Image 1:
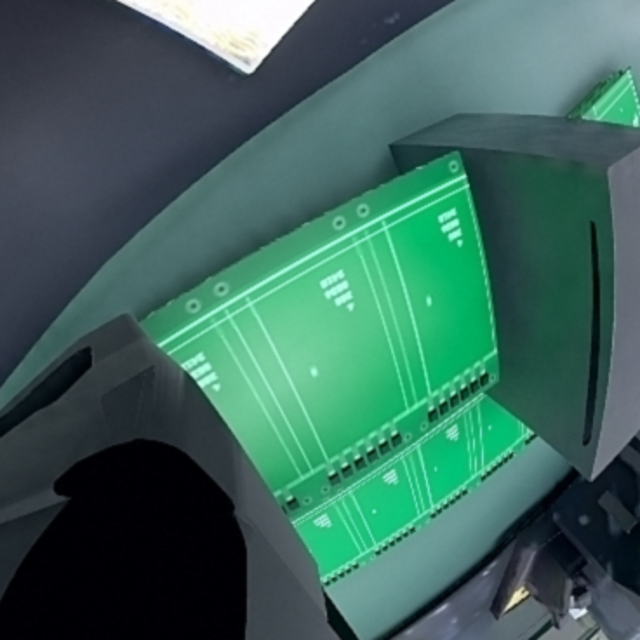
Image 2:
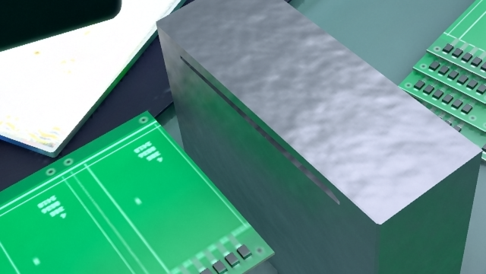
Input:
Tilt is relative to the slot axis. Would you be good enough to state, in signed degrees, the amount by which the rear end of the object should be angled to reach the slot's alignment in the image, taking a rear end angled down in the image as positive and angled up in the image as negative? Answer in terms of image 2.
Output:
+1.6°

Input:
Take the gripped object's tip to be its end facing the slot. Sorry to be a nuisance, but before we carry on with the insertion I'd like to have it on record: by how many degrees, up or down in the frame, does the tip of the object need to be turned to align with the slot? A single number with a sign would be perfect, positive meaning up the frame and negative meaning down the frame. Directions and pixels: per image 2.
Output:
+1.6°

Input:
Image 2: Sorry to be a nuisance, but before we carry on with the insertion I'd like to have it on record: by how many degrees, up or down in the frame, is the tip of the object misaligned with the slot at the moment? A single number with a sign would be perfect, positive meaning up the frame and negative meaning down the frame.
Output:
-1.6°

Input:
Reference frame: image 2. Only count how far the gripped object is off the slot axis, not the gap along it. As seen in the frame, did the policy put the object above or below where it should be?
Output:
Below

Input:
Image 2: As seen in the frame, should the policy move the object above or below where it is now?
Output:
Above

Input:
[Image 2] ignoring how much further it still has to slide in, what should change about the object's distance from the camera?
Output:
make it closer

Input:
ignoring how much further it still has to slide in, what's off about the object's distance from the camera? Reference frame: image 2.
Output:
it's too far
